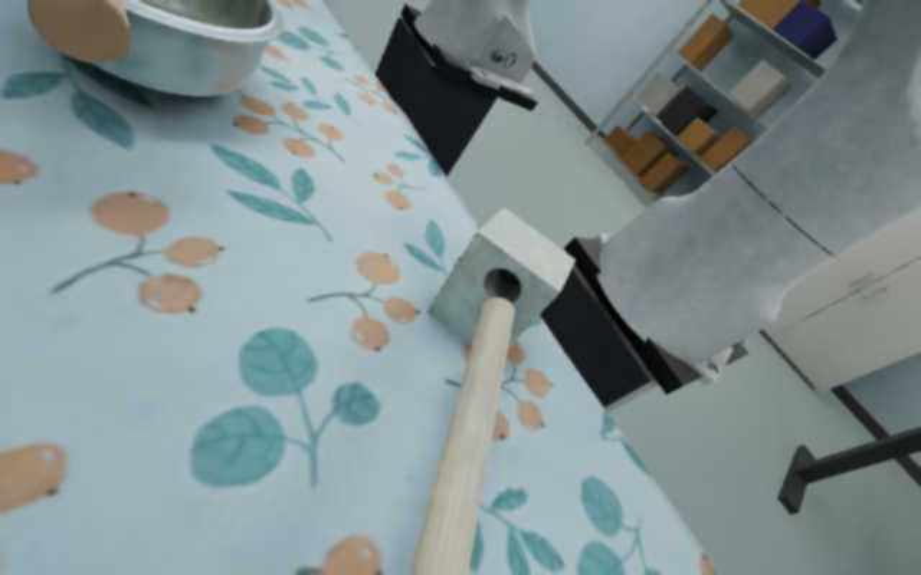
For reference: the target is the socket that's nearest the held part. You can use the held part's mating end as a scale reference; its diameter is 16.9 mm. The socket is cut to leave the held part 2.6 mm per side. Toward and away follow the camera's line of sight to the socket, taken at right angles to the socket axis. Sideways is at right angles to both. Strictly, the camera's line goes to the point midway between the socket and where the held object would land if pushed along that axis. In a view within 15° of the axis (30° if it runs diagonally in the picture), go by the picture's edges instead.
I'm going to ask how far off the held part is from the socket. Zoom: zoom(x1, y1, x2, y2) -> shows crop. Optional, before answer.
zoom(380, 230, 580, 430)
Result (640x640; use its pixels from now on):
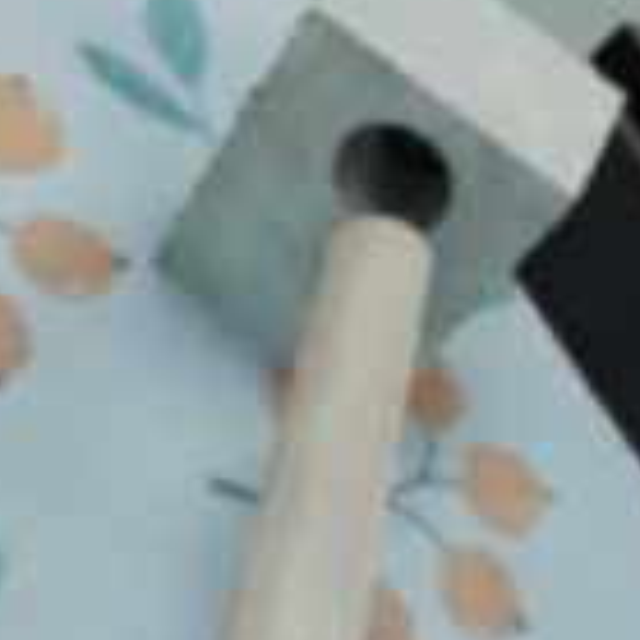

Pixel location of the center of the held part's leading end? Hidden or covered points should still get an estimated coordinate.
(380, 253)

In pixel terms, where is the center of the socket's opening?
(390, 180)

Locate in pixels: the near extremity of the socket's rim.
(422, 136)

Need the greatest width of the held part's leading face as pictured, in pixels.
102 px

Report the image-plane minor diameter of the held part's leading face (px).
77 px

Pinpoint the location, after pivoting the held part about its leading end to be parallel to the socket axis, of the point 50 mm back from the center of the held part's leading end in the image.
(252, 435)

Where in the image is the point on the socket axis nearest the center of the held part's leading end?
(362, 218)

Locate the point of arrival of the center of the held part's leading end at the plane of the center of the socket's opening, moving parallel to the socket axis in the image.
(407, 214)

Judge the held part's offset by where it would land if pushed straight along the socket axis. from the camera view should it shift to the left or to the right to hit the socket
to the left

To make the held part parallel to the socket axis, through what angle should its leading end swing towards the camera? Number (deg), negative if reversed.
-1

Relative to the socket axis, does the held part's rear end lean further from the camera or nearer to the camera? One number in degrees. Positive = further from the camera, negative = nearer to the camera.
1

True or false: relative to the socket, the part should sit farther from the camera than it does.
False

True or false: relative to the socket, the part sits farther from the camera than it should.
True

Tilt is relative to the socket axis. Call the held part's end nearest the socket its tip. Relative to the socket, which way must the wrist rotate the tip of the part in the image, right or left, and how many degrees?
Right, 14 degrees

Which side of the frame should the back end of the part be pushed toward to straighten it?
Left
